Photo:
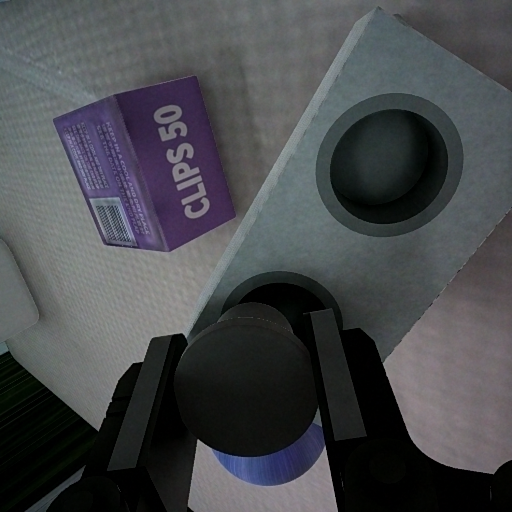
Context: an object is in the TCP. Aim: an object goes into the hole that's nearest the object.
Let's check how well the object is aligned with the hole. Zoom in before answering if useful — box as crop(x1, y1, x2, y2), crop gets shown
crop(180, 190, 420, 430)
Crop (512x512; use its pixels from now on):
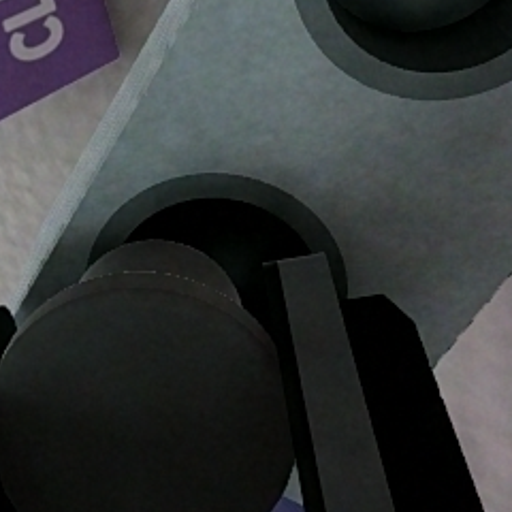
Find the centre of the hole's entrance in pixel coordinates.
(214, 292)
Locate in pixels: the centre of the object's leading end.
(156, 317)
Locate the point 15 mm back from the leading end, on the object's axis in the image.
(148, 375)
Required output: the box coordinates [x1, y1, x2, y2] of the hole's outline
[110, 198, 320, 378]
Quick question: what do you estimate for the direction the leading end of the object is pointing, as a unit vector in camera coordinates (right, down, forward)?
[0.06, -0.25, 0.97]
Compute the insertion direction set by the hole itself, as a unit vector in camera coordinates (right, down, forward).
[0.08, -0.38, 0.92]
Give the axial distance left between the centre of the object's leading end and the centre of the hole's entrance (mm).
2.0
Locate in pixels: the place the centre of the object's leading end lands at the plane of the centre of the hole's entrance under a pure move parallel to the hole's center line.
(158, 308)
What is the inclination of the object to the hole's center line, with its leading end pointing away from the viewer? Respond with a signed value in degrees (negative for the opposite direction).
8
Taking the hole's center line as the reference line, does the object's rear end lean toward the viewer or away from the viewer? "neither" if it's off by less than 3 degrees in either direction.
Toward
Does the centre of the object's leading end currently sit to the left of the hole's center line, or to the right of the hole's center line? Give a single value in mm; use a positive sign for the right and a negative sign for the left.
-6.8
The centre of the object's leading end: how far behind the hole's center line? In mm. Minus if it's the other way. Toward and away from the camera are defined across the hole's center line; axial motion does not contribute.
3.3
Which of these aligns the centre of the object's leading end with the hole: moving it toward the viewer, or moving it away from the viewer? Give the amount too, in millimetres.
3.3 mm toward
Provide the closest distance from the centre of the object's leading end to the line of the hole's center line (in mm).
7.5
